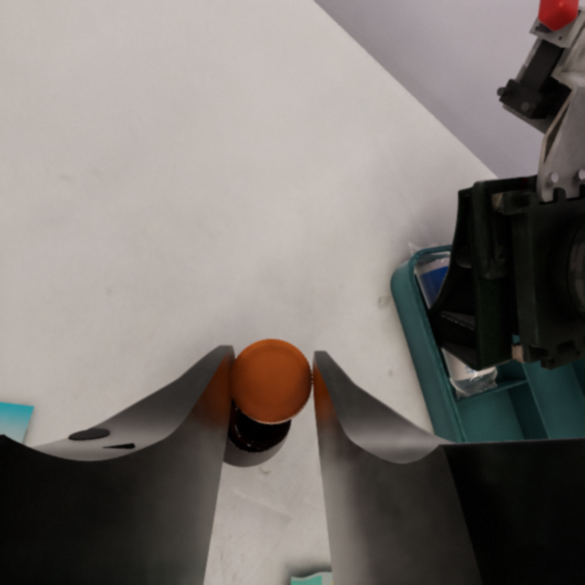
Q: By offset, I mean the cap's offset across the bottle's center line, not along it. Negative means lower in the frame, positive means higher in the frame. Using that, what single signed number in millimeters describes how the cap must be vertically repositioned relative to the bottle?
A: -12.6 mm
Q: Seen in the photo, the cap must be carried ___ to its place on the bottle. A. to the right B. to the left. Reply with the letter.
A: A
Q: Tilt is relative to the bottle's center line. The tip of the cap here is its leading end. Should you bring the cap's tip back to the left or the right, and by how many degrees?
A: The left, 17.0°
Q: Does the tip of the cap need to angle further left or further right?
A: Further left
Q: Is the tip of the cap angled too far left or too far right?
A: Too far right
